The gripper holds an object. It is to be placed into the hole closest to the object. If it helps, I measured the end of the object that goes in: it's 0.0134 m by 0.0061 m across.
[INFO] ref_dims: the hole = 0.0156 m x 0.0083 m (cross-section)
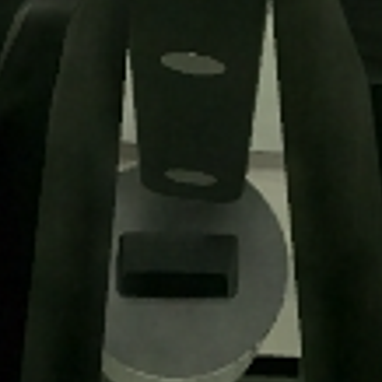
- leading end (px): (193, 180)
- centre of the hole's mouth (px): (178, 265)
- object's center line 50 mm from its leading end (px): (198, 62)
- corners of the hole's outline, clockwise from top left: (117, 231), (239, 233), (238, 299), (115, 297)
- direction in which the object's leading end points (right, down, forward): [-0.04, 0.40, 0.91]
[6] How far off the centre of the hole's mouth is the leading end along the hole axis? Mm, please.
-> Unclear from nearly end-on: probably 0 to 7 mm. A side view would help.
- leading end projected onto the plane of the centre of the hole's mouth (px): (193, 182)
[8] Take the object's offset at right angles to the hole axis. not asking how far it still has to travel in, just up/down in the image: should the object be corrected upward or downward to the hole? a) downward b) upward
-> a
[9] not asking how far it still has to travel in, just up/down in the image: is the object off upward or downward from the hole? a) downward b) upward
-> b
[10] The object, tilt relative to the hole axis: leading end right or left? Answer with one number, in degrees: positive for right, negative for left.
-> 0.7
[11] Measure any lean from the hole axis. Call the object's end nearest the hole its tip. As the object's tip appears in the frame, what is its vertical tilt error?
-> Tip tilted down
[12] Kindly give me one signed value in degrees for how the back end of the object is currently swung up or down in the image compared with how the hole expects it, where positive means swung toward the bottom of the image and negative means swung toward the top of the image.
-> -3.3°
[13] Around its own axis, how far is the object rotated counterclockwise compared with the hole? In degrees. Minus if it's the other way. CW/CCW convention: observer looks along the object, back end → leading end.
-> -7.2
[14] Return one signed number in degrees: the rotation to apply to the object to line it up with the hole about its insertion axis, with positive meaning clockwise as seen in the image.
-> -7.2
